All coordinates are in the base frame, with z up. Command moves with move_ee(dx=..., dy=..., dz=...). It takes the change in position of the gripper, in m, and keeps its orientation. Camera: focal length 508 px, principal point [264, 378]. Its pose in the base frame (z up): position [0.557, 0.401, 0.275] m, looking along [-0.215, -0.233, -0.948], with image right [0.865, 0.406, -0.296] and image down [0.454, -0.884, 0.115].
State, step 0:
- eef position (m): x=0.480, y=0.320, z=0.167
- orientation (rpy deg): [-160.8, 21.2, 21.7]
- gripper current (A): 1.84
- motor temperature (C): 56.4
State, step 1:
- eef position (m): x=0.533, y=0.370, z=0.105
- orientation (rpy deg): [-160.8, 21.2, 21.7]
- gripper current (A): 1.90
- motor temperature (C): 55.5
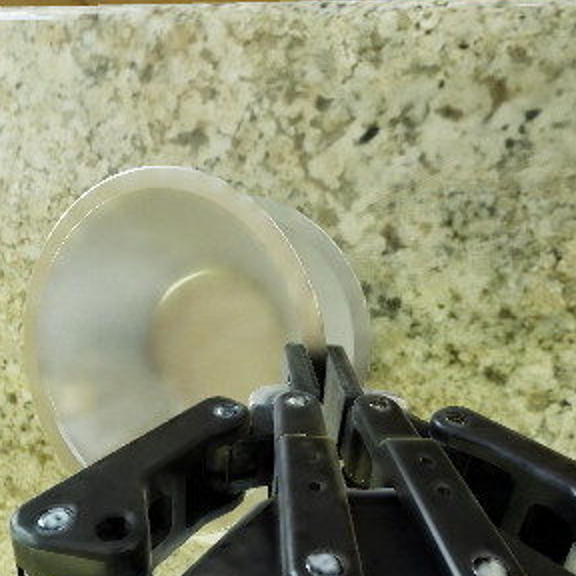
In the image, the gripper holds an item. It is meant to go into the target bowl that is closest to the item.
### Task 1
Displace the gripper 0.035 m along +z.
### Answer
move_ee(dx=0.000, dy=0.000, dz=0.035)

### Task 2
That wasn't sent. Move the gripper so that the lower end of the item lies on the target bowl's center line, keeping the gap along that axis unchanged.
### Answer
move_ee(dx=-0.001, dy=0.001, dz=0.000)
